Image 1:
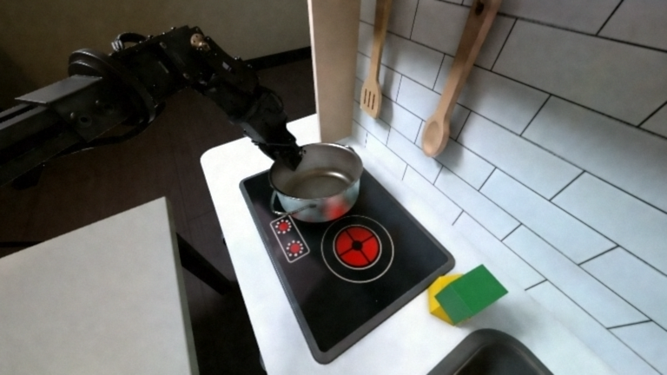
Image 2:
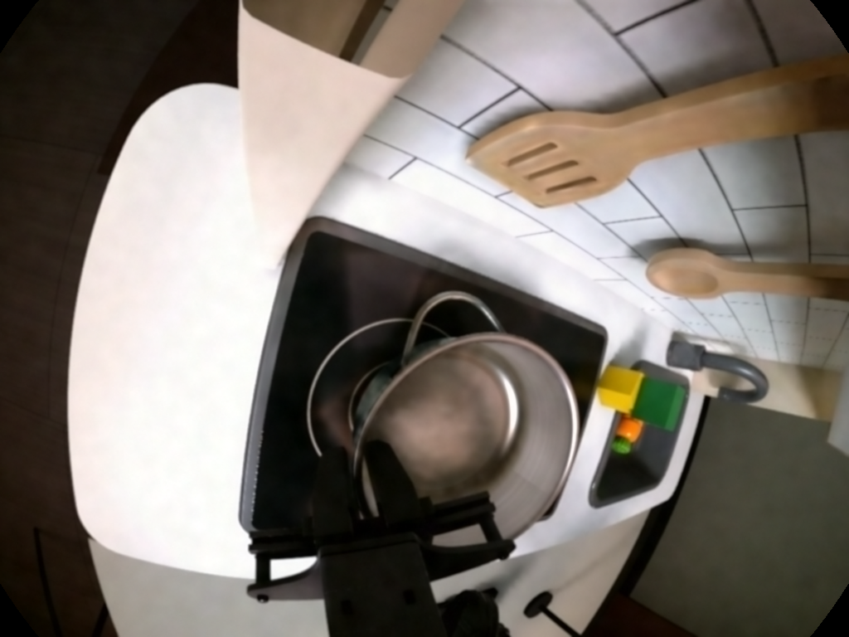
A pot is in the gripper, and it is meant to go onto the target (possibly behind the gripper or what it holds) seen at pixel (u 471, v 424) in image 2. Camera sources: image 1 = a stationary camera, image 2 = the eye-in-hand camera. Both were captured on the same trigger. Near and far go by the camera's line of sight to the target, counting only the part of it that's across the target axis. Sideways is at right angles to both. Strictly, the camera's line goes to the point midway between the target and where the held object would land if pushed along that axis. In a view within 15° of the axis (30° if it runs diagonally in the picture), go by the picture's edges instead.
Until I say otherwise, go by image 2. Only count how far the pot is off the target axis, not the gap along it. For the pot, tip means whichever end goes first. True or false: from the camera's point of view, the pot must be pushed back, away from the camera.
True
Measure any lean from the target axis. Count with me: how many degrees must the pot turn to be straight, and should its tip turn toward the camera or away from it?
8 degrees, toward the camera.
